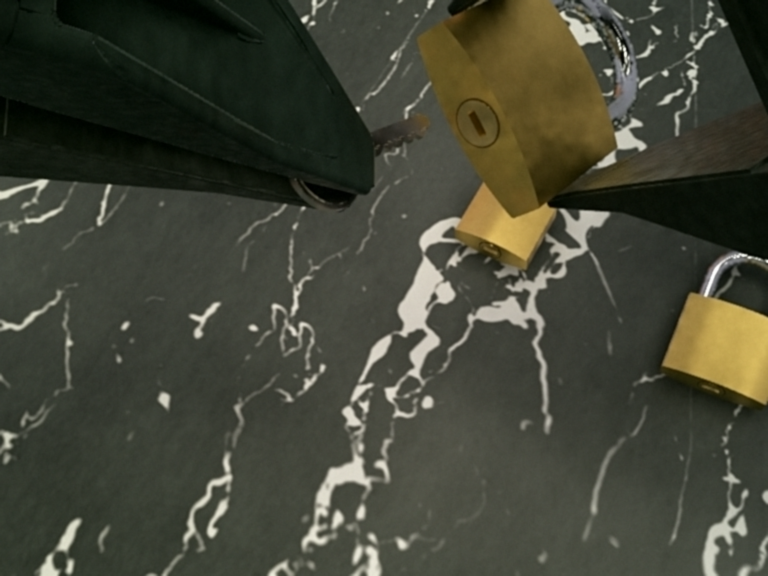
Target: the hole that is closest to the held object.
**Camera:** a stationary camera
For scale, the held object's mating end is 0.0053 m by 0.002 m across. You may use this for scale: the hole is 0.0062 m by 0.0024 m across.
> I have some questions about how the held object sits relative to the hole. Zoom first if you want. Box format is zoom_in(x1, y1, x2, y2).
zoom_in(340, 50, 530, 240)
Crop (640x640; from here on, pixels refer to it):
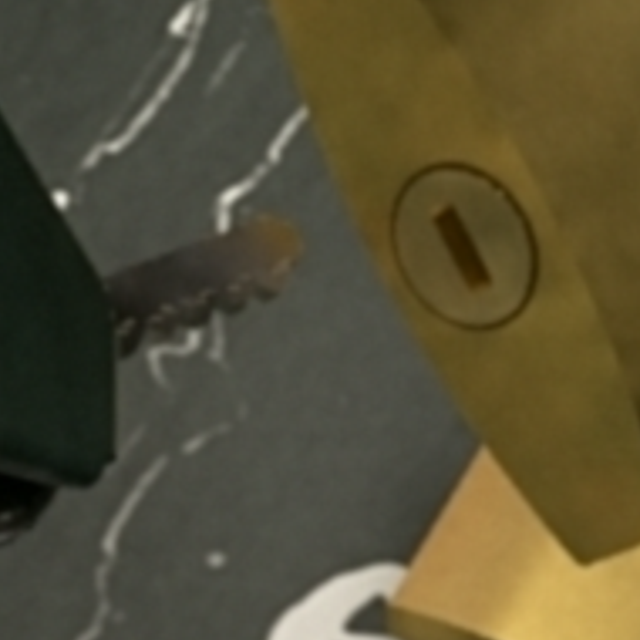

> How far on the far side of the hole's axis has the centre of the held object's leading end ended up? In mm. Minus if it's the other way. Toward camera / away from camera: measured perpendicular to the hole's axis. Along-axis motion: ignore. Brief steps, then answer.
Leading end at (291, 238), hole at (462, 248)
Gap along the axis ≈ 10.8 mm
Pushed straight in, it lands at (384, 183)
Its miss has a component of 34.7 px away from the camera
Scale that way ≈ 11.41 px/mm
Offset = 34.7 / 11.41 = 3.0 mm
So: 3.0

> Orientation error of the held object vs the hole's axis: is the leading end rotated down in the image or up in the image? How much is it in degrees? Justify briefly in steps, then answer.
Leading end at (291, 238)
10 mm back along its center line: (191, 278)
If it were straight, that would be at (199, 292)
The difference has a component of 16.3 px up in the image
At about 15.79 px/mm, that's 16.3 / 15.79 = 1.0 mm
Its back end leans asin(1.0 / 10) = 6° that way, so its leading end points down in the image
So: down, 6 degrees

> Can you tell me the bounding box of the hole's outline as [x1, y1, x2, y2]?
[427, 200, 496, 295]

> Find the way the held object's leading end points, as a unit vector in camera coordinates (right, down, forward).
[0.66, -0.37, 0.65]

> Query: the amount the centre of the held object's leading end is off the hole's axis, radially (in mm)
7.1 mm
